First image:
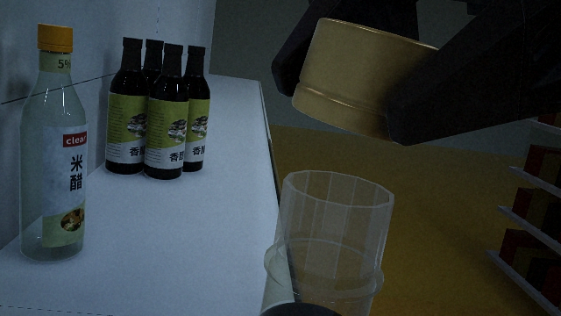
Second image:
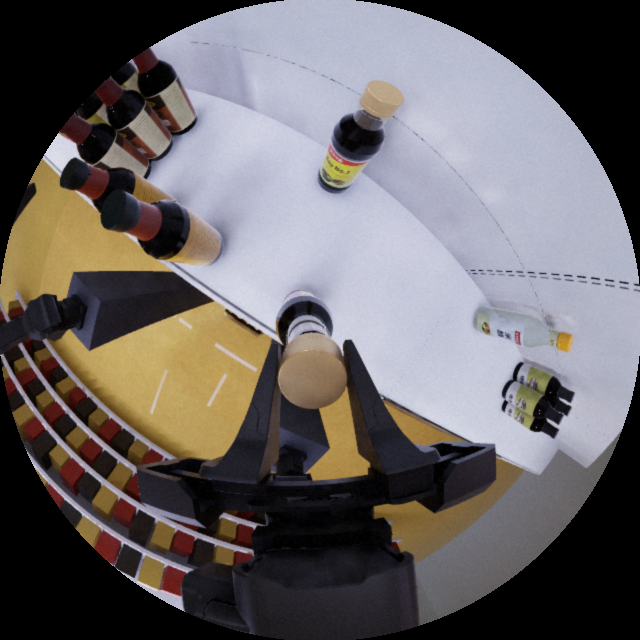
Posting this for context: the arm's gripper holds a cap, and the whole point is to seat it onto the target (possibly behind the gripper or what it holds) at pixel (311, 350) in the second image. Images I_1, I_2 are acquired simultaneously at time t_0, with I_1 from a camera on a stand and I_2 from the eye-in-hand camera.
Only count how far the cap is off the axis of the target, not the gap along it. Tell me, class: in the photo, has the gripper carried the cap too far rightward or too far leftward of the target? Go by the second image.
It has carried it too far leftward.
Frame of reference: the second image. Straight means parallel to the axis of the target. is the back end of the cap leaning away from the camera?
yes
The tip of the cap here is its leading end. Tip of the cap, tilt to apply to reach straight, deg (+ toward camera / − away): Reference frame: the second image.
-4°
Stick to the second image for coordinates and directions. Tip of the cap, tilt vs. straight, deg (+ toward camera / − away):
4°
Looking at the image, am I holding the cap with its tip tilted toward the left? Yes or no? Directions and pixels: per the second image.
No
